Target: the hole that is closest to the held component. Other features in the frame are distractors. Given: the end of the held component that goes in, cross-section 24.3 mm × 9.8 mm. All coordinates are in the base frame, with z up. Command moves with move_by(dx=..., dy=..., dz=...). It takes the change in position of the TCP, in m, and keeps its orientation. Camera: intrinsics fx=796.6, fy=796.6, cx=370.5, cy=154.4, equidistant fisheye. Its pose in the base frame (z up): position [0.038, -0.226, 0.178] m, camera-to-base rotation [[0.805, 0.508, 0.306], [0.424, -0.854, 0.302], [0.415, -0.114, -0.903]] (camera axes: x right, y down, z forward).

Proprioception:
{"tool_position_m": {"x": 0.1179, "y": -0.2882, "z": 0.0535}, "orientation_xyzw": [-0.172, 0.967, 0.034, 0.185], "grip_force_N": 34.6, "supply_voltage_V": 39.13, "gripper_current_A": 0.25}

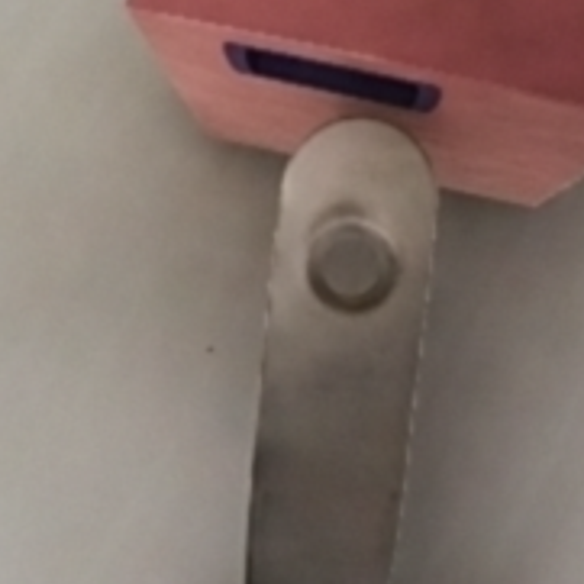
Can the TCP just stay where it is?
move_by(dx=0.0000, dy=0.0000, dz=0.0000)
